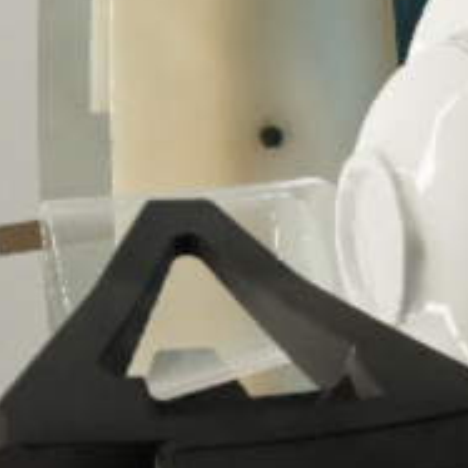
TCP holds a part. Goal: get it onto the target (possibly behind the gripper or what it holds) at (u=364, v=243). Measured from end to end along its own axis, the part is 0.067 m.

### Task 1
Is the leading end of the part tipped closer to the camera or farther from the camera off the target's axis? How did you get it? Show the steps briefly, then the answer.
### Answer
If it were straight, the part would be seen about 72° from end-on
It's seen about 66° from end-on
Its rear end leans 72 - 66 = 6° closer to the camera, so its leading end points farther from the camera
Answer: Farther
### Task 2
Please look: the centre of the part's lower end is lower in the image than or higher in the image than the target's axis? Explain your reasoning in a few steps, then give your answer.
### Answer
Leading end at (336,257), target at (364,243)
Gap along the axis ≈ 6.9 mm
Pushed straight on, it lands at (363,254)
Its miss has a component of 11.5 px down in the image
Scale that way ≈ 4.04 px/mm
Offset = 11.5 / 4.04 = 2.8 mm
Answer: Lower
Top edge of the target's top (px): (354,150)
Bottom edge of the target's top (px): (375,336)
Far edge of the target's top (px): (335,246)
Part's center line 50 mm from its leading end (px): (134,298)
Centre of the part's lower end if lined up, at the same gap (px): (337,245)
